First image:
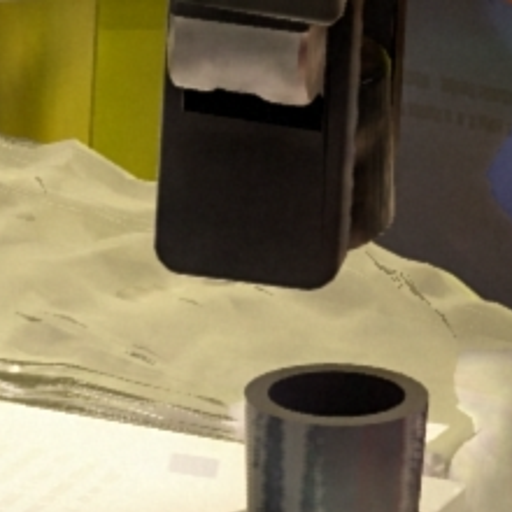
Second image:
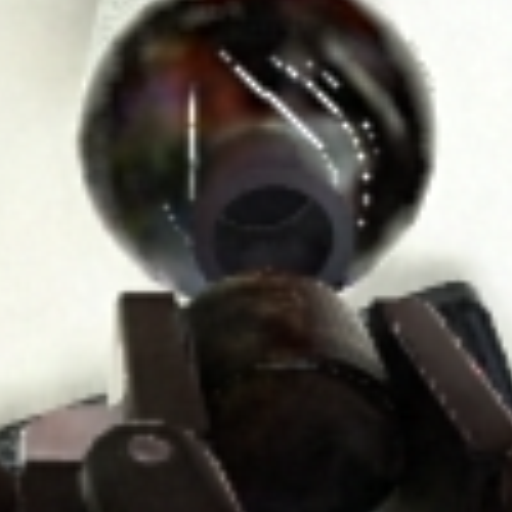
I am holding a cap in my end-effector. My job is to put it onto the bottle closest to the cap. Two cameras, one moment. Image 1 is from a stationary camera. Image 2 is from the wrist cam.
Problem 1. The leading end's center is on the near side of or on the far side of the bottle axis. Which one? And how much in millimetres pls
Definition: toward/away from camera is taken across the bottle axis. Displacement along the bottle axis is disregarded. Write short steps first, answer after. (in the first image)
The first image: leading end at (281, 218), bottle at (336, 393)
The second image: leading end at (261, 362), bottle at (272, 240)
Let g be the gap along the axis, d the offset away from the first image's camera, and s the offset to the right in the first image
s ≈ -7.1 mm
In the first image it looks 20.6 mm out along the axis: 0.94 g + 0.33 d = 20.6
In the second image it looks -4.1 mm across the axis (right is positive): -1.0 d + 0.07 s = -4.1
Solving: g = 20.7 mm, d = 3.6 mm
Final answer: Far side, 3.6 mm
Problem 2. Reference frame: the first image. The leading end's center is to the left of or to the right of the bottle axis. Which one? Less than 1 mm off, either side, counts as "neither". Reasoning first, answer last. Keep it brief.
Leading end at (281, 218), bottle at (336, 393)
Gap along the axis ≈ 20.6 mm
Pushed straight on, it lands at (276, 381)
Its miss has a component of 59.8 px left
Scale that way ≈ 8.39 px/mm
Offset = 59.8 / 8.39 = 7.1 mm
Final answer: Left
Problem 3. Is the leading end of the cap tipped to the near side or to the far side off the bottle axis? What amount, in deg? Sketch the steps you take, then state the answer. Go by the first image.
Leading end at (281, 218)
10 mm back along its center line: (279, 140)
If it were straight, that would be at (283, 137)
The difference has a component of 2.4 px to the near side
At about 2.51 px/mm, that's 2.4 / 2.51 = 1.0 mm
Its tail end leans asin(1.0 / 10) = 6° that way, so its leading end points to the far side
Final answer: Far side, 6 degrees
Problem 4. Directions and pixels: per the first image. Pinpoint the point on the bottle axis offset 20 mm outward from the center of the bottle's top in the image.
(341, 233)
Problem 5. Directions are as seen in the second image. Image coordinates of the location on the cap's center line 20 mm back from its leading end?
(291, 457)
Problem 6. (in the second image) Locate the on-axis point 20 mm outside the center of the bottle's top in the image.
(284, 307)
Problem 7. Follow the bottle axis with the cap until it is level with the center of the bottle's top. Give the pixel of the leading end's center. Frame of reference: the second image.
(251, 288)
